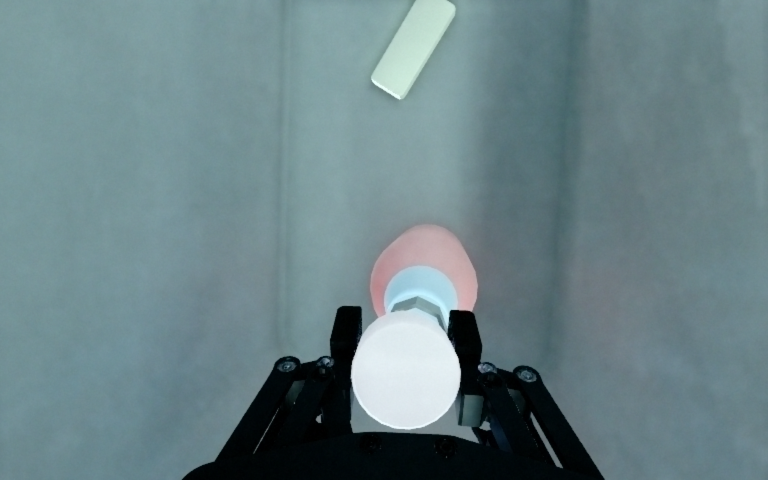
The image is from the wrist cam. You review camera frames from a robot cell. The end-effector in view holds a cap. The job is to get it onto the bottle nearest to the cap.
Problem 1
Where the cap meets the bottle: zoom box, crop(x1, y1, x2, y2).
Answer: crop(320, 270, 490, 440)
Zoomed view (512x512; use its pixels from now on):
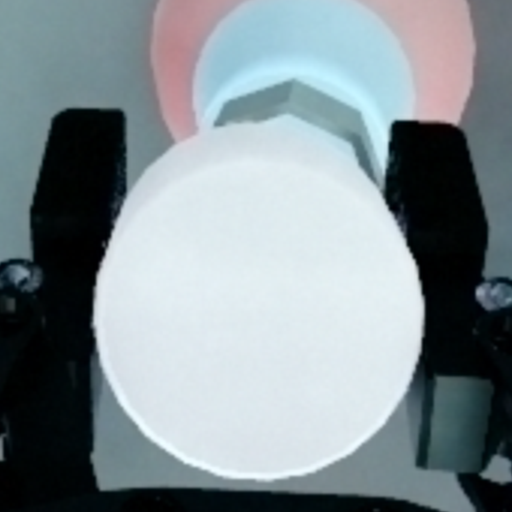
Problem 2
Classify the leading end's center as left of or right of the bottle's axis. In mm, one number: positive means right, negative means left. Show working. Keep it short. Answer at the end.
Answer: Leading end at (254, 268), bottle at (283, 202)
Gap along the axis ≈ 23.6 mm
Pushed straight on, it lands at (270, 198)
Its miss has a component of 13.8 px left
Scale that way ≈ 8.37 px/mm
Offset = 13.8 / 8.37 = 1.6 mm
Final answer: -1.6
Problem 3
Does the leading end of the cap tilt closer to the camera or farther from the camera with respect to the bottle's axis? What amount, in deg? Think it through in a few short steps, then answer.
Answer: If it were straight, the cap would be seen about 21° from end-on
It's seen about 15° from end-on
Its rear end leans 21 - 15 = 6° closer to the camera, so its leading end points farther from the camera
Final answer: 6 degrees farther
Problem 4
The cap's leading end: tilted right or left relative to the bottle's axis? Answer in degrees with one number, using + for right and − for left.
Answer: -4
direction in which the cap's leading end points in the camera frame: [0.03, 0.01, 1.00]
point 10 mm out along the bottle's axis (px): (278, 230)
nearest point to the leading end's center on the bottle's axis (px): (270, 273)
